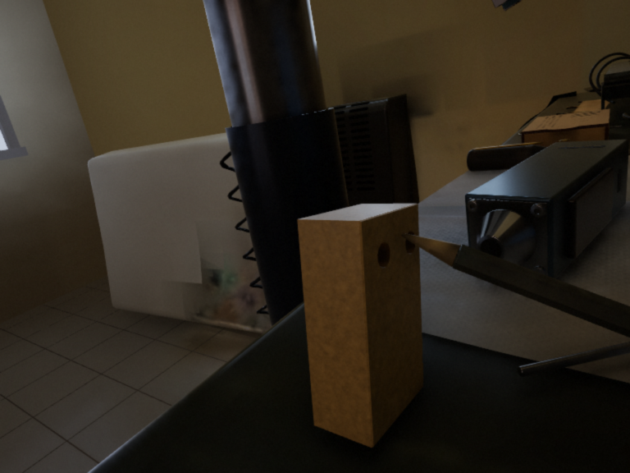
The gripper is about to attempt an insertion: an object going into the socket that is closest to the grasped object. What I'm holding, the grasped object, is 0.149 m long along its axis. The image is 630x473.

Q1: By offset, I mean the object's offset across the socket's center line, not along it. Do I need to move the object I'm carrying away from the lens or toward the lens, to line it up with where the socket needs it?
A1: I need to move it toward the lens.
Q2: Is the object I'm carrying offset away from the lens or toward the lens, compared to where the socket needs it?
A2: It's offset away from the lens.
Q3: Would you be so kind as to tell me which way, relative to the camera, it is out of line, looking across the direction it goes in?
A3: Away from the camera
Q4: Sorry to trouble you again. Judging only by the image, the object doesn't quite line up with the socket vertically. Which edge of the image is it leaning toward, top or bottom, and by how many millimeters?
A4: Top, 6 mm
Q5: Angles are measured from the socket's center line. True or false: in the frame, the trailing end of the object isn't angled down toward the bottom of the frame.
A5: False
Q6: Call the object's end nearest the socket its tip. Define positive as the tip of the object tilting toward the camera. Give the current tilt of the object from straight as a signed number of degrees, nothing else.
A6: 17
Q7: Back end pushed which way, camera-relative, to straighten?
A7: Toward the camera.
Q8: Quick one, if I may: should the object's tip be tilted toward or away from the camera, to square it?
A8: Away
